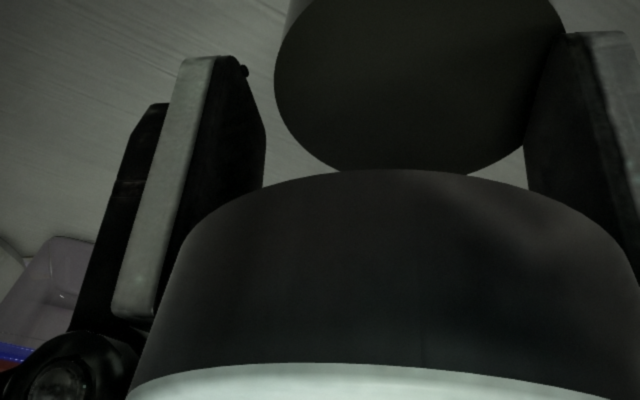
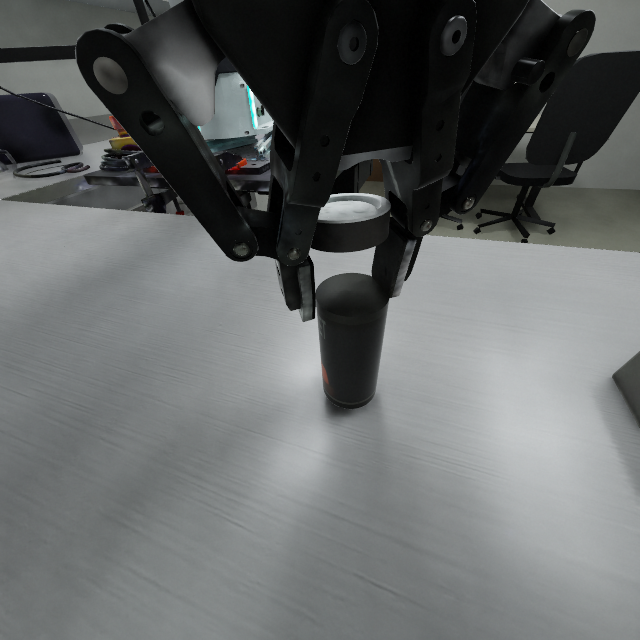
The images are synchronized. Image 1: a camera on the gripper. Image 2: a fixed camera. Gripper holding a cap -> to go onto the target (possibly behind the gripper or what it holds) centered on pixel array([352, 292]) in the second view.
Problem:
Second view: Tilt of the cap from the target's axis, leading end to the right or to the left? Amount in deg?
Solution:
2 deg right

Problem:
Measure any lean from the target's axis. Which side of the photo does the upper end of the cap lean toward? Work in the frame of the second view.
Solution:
The left.

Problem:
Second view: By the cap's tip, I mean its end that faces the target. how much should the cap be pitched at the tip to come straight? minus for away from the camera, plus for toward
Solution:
-3°

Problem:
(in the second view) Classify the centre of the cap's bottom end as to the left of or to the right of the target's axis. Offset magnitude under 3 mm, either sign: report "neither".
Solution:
Left

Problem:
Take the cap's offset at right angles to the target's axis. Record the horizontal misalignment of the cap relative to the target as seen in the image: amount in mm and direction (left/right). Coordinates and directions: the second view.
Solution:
4.5 mm left

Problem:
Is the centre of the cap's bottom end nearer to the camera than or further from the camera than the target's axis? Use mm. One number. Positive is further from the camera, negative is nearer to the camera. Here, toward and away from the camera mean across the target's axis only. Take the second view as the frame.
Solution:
1.3

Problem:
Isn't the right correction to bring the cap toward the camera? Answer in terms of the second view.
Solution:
Yes

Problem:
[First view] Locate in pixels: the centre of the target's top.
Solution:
(412, 99)

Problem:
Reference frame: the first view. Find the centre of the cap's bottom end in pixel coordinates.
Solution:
(386, 311)

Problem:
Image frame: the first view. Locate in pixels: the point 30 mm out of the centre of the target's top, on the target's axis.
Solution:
(422, 295)

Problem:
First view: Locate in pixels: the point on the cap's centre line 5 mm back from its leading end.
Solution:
(386, 363)

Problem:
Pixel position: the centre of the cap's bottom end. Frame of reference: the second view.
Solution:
(344, 234)

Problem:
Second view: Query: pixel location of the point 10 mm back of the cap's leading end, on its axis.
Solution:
(343, 212)

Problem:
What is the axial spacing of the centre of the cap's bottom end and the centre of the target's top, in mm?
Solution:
33.1

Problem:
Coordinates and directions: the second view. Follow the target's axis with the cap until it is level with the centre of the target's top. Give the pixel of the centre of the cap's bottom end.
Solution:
(343, 291)

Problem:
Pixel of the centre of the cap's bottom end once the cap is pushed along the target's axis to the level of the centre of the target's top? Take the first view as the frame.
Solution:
(386, 84)

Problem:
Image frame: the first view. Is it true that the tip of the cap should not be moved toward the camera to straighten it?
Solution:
No

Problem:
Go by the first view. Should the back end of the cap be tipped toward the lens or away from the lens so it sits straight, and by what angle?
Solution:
Away from the lens, 4°
